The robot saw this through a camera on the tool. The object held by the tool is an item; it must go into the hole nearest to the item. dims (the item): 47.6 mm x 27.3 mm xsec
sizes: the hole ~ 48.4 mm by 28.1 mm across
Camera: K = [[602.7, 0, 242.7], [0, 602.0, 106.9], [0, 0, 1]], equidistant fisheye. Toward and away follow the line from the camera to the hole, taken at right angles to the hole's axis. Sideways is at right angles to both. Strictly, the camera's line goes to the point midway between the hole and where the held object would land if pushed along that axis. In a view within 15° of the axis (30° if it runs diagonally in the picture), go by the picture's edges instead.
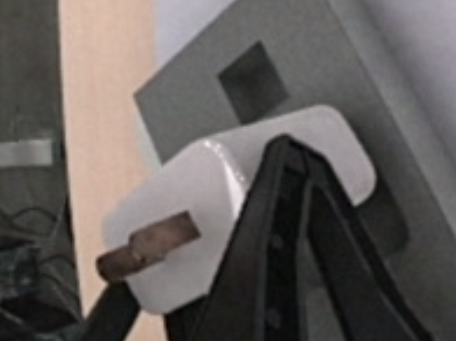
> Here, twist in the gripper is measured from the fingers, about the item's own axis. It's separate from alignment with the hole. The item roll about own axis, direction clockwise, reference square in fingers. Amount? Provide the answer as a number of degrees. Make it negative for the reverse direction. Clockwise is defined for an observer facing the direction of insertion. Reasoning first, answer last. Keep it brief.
Across its leading end, its midline runs from x=271, y=140 to x=320, y=223
Square in the fingers, that would run from x=271, y=140 to x=320, y=223
So it's rolled about 0°
Answer: 0
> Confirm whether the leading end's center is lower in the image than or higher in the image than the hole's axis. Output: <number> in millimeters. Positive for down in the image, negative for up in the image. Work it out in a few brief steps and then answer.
Leading end at x=295, y=181, hole at x=324, y=234
Gap along the axis ≈ 5.8 mm
Pushed straight in, it lands at x=307, y=178
Its miss has a component of 58.4 px up in the image
Scale that way ≈ 3.57 px/mm
Offset = 58.4 / 3.57 = 16.4 mm
Answer: -16.4
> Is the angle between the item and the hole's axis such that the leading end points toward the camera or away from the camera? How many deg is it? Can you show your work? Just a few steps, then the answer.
If it were straight, the item would be seen about 35° from end-on
It's seen about 35° from end-on
Its tail end leans 35 - 35 = 0°
Answer: 0°
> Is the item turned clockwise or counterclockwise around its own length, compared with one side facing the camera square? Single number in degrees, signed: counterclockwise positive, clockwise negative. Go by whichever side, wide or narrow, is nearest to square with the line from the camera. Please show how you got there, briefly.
Across its leading end, its midline runs from x=271, y=140 to x=320, y=223
Square to the camera, that would run from x=275, y=138 to x=316, y=225
So it's rolled about 6° counterclockwise
Answer: 6
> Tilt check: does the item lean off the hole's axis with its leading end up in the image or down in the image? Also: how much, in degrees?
up, 6°
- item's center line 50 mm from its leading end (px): x=170, y=238
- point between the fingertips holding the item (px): x=217, y=208
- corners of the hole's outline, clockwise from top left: x=245, y=223, x=369, y=149, x=418, y=245, x=284, y=307
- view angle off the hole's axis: 34°
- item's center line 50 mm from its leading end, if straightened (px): x=161, y=212
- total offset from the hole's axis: 16.3 mm
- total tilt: 6°
